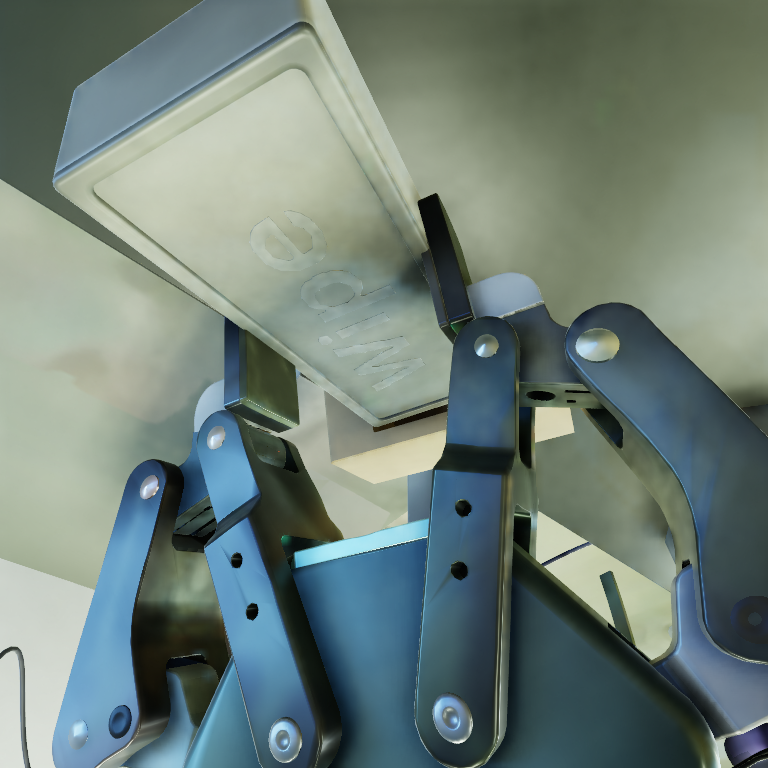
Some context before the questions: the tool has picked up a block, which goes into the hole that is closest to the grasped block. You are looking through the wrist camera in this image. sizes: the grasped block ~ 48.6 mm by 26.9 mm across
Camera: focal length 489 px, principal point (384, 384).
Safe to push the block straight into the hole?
Yes. It's lined up and straight, so guide it straight in.
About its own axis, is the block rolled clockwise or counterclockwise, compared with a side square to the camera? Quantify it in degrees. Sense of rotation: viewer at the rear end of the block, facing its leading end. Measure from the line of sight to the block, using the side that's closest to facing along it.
23 degrees clockwise
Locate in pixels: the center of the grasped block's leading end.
(428, 376)
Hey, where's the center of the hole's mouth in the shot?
(429, 379)
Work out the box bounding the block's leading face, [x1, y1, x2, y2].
[364, 323, 501, 428]
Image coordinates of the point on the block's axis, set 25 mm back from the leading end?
(403, 346)
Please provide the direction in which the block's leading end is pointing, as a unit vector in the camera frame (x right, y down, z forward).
[0.40, 0.38, 0.83]
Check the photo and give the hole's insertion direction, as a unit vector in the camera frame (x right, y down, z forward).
[0.38, 0.37, 0.85]
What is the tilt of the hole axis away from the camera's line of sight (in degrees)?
29
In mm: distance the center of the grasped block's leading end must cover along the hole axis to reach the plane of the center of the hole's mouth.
1.8 mm
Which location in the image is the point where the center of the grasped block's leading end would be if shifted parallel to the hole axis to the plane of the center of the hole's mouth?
(429, 378)
